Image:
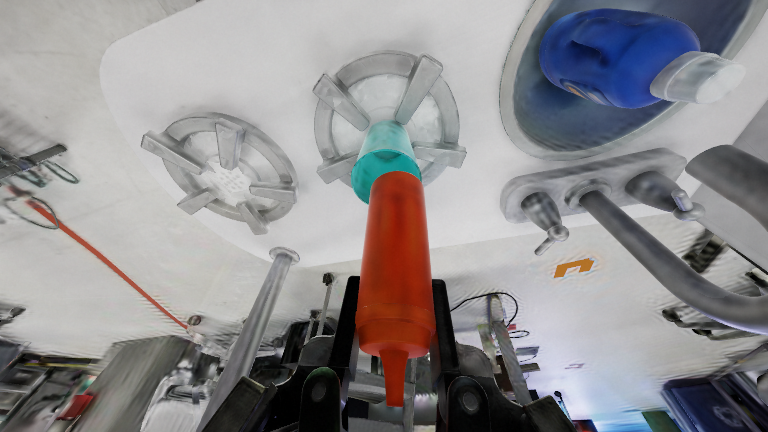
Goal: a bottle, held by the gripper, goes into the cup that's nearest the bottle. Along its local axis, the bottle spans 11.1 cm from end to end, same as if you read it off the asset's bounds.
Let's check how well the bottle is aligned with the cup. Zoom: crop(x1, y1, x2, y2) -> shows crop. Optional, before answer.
crop(230, 32, 630, 432)
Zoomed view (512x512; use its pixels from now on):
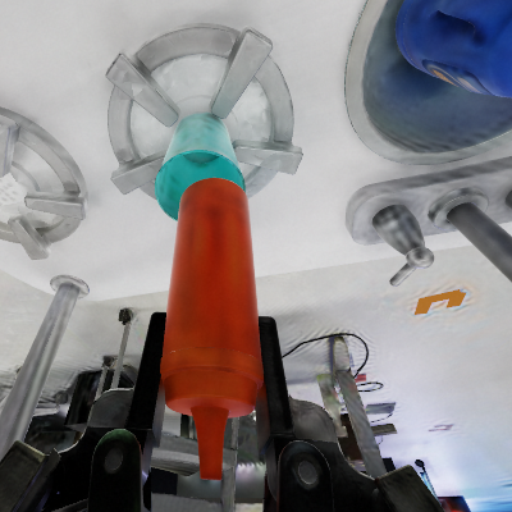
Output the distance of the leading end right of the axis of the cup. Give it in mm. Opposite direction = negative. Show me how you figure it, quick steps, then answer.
Leading end at [214, 204], cup at [199, 192]
Gap along the axis ≈ 6.9 mm
Pushed straight in, it lands at [213, 197]
Its miss has a component of 14.2 px right
Scale that way ≈ 1.85 px/mm
Offset = 14.2 / 1.85 = 7.7 mm
=> 7.7
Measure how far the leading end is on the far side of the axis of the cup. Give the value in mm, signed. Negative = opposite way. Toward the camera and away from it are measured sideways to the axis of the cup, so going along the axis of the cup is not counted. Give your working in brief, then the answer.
Leading end at [214, 204], cup at [199, 192]
Gap along the axis ≈ 6.9 mm
Pushed straight in, it lands at [213, 197]
Its miss has a component of 4.6 px farther from the camera
Scale that way ≈ 1.54 px/mm
Offset = 4.6 / 1.54 = 3.0 mm
=> 3.0
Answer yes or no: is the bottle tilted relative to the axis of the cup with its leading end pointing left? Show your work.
Leading end at [214, 204]
50 mm back along its center line: [212, 284]
If it were straight, that would be at [216, 279]
The difference has a component of 3.4 px left
At about 2.5 px/mm, that's 3.4 / 2.5 = 1.4 mm
Its back end leans asin(1.4 / 50) = 2° that way, so its leading end points right
=> no
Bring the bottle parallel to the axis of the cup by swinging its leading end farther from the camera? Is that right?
yes
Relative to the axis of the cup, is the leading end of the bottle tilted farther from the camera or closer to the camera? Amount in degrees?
4° closer
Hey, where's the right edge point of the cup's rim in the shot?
[243, 192]
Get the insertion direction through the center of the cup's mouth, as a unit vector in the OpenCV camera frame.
[0.03, -0.67, 0.74]
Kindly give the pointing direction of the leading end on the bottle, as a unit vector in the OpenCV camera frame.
[0.05, -0.72, 0.69]
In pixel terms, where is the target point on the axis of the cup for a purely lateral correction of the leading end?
[199, 200]
